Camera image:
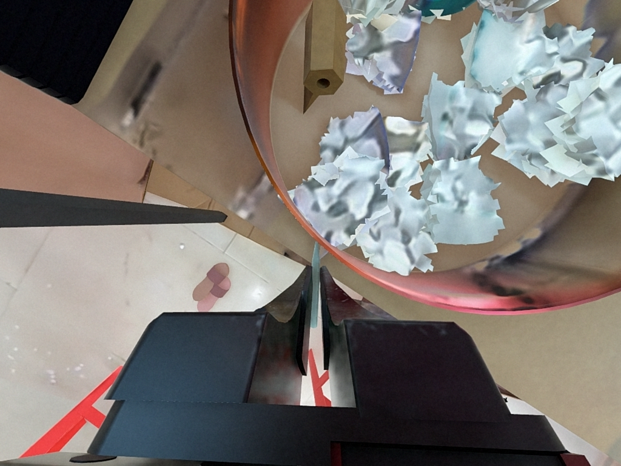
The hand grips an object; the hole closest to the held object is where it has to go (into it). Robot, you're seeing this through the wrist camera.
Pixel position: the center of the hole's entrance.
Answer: (323, 83)

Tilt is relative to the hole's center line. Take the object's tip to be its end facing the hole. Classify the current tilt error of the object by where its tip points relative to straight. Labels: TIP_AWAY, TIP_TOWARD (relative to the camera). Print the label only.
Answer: TIP_TOWARD

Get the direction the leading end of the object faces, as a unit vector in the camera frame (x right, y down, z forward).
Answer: [0.03, -0.95, -0.32]

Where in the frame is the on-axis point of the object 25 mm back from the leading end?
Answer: (315, 271)

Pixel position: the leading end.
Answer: (316, 241)

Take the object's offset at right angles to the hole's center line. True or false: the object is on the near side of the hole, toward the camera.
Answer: False

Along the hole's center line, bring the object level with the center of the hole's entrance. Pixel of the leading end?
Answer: (323, 86)

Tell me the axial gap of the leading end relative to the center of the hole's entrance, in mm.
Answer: 109 mm

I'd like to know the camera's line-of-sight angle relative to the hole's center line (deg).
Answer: 55°

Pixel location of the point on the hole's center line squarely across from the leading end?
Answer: (316, 241)

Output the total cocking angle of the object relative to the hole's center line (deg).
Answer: 15°
